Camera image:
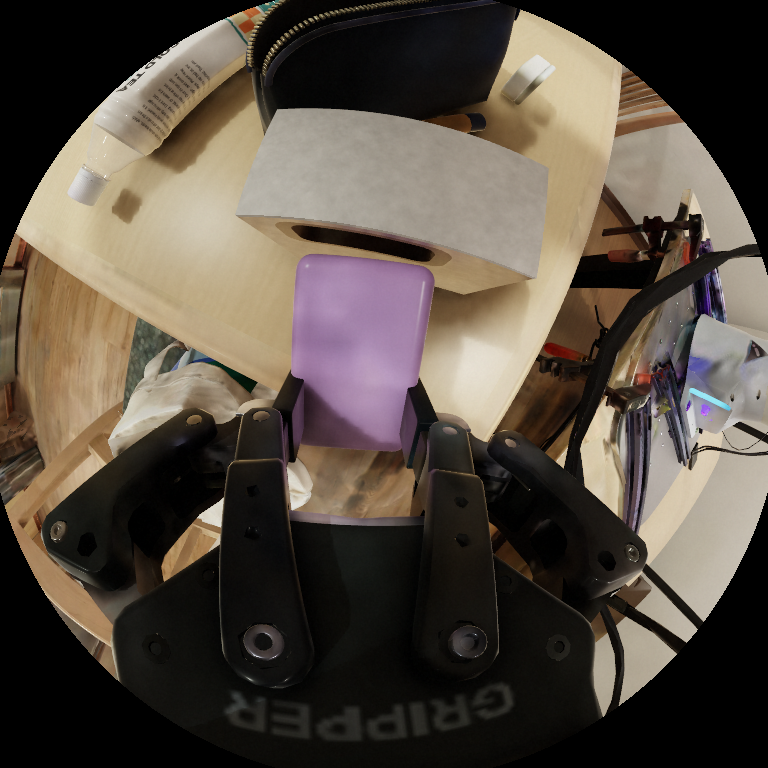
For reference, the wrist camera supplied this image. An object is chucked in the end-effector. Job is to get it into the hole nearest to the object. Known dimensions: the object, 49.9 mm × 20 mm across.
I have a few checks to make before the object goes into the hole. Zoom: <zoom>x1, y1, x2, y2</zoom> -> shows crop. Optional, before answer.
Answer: <zoom>230, 170, 560, 500</zoom>
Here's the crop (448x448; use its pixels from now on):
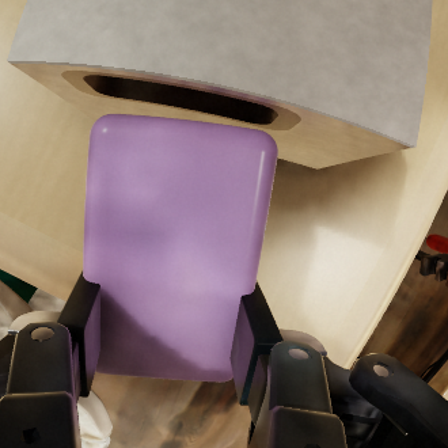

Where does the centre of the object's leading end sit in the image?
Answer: [186, 120]

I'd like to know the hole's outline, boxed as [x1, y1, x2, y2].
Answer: [76, 73, 283, 127]

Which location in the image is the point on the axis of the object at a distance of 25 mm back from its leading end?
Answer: [176, 209]

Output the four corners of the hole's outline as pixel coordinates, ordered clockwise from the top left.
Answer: [76, 73], [283, 110], [267, 127], [99, 95]

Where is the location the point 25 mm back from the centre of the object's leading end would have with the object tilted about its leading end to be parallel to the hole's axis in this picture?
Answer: [166, 209]

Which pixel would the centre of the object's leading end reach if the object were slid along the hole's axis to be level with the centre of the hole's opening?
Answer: [191, 100]

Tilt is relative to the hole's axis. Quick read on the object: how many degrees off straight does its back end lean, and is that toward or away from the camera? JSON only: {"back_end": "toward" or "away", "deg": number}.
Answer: {"back_end": "away", "deg": 8}

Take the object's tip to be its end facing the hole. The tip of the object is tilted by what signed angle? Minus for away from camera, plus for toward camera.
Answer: +8°

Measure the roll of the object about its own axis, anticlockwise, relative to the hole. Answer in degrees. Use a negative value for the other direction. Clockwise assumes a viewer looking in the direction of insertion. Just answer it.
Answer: -6

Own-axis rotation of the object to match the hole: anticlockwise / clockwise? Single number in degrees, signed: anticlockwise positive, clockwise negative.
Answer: 6

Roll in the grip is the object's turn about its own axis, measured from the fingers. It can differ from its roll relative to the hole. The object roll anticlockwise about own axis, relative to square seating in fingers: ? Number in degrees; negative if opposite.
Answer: 0

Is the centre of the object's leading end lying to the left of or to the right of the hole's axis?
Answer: right

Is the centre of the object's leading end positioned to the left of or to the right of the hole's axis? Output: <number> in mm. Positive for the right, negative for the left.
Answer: 3.2
